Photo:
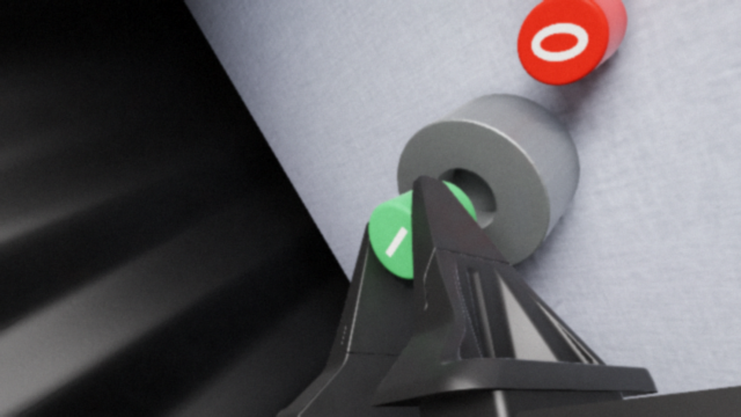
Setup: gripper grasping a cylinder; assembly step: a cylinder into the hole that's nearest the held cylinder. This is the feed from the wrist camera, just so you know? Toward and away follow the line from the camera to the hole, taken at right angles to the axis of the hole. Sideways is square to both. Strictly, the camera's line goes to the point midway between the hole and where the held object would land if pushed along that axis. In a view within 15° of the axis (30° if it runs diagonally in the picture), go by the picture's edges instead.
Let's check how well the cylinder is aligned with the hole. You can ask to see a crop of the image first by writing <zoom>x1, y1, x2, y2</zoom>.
<zoom>380, 100, 570, 290</zoom>
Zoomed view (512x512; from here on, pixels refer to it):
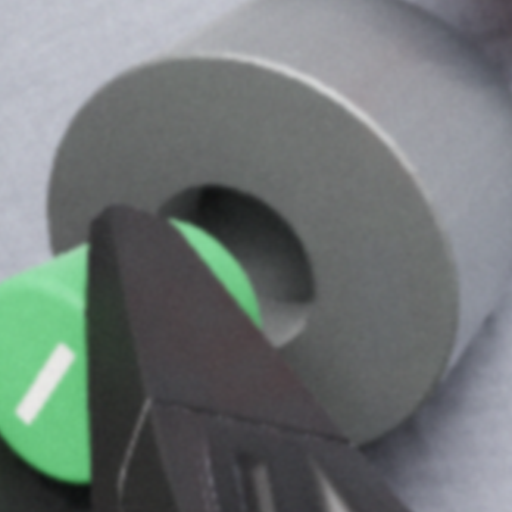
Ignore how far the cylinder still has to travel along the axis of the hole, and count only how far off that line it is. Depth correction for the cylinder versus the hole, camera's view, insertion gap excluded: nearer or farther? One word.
farther
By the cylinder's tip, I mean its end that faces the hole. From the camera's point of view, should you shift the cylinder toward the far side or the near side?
The far side
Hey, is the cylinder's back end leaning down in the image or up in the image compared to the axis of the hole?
Up
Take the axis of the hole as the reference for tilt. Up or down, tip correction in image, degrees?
Up 8°
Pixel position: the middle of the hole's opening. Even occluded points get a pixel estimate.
[225, 270]
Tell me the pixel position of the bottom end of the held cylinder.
[177, 311]
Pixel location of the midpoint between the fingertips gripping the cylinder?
[61, 282]
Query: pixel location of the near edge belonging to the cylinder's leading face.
[239, 257]
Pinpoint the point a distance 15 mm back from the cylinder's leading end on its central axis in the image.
[113, 346]
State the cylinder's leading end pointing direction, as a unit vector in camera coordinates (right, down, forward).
[0.70, -0.31, 0.65]
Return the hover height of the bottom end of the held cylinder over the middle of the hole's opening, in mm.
20.2
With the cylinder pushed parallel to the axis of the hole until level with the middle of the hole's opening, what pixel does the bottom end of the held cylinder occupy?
[243, 252]
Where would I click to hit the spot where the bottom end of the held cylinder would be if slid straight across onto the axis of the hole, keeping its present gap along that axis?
[160, 329]
